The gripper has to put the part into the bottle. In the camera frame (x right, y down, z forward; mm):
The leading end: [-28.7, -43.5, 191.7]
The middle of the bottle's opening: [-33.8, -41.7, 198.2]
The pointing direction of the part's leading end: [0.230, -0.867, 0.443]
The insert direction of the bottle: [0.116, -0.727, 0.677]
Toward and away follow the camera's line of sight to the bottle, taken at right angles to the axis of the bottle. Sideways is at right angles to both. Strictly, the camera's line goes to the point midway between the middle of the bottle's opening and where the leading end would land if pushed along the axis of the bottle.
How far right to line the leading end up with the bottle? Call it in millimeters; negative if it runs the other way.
-3

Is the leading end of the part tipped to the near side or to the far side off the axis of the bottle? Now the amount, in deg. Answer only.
near side, 17 deg

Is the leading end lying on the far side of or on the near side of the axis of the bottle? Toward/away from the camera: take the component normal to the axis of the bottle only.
near side

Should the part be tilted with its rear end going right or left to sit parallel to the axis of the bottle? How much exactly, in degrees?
0 deg
